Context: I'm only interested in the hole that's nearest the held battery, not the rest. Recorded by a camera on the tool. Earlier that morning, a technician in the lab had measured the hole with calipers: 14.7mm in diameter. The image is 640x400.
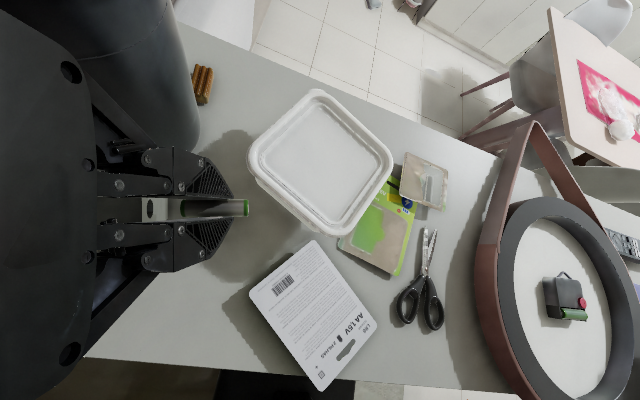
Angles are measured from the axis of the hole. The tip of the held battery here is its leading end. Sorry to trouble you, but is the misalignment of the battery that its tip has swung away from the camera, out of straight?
Yes

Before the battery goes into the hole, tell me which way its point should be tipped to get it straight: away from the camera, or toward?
Toward

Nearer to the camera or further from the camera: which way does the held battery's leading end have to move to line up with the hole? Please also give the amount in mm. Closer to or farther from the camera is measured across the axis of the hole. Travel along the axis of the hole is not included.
Hard to tell from this view: somewhere between 2.0 mm further and 12.0 mm further. I'd look again from closer, or from another side.

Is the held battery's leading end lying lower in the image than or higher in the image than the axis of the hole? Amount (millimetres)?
higher, 0.2 mm

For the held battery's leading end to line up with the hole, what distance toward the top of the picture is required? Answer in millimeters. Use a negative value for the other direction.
-0.2
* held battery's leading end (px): (180, 208)
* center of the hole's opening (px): (150, 208)
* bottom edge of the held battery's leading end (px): (180, 217)
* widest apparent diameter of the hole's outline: 19 px
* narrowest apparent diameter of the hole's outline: 7 px
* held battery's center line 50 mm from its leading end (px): (248, 207)
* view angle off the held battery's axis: 75°
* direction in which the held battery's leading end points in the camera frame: [-0.97, 0.00, -0.26]
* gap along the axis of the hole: 21.7 mm
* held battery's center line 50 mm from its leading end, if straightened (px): (248, 208)
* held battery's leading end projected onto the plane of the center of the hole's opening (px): (147, 208)
